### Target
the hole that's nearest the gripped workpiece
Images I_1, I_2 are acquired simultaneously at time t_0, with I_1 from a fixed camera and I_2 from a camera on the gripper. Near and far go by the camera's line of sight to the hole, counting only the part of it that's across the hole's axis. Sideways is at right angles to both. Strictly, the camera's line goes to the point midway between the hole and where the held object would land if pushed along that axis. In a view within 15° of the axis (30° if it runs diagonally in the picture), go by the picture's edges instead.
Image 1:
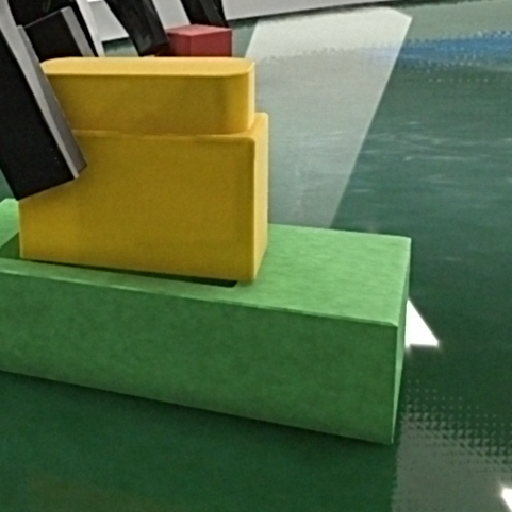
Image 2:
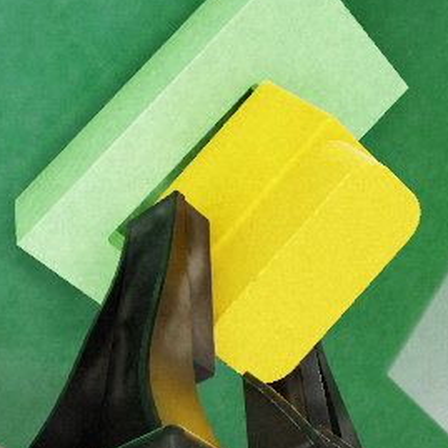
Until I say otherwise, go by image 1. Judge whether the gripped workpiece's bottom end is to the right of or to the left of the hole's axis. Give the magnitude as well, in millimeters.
5.6 mm right
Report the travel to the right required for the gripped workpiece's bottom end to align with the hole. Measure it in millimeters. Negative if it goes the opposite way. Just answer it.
-5.6
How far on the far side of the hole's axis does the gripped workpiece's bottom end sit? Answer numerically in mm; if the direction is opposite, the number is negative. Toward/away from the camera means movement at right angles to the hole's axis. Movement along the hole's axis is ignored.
-1.7
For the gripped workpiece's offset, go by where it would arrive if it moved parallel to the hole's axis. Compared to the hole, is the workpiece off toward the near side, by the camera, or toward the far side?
Toward the near side, 1.7 mm.
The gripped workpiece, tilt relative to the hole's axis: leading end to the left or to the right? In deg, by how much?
1° right
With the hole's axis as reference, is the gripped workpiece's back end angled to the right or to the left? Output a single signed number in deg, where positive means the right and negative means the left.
-1
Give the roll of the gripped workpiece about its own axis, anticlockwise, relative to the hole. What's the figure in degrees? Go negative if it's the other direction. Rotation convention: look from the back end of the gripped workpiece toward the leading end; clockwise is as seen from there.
2
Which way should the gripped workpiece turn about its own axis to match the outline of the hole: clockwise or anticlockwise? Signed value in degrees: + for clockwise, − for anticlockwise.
2
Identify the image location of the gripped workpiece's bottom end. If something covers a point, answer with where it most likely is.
(142, 251)
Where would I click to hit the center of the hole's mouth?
(122, 250)
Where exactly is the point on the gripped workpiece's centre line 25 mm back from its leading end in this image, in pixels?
(140, 167)
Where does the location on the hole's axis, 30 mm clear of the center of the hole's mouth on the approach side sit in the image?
(120, 150)
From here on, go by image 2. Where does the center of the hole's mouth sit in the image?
(217, 193)
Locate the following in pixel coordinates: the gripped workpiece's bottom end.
(230, 181)
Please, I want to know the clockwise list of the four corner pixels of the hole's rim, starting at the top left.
(255, 81), (320, 151), (181, 299), (105, 240)
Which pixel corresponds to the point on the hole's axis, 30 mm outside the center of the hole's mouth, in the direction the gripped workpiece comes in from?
(256, 239)
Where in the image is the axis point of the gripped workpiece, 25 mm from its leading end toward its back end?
(264, 217)
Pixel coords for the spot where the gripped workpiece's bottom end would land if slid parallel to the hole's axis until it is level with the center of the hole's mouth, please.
(230, 180)
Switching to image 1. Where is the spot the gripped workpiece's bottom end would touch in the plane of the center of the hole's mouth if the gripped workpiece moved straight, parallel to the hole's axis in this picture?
(142, 252)
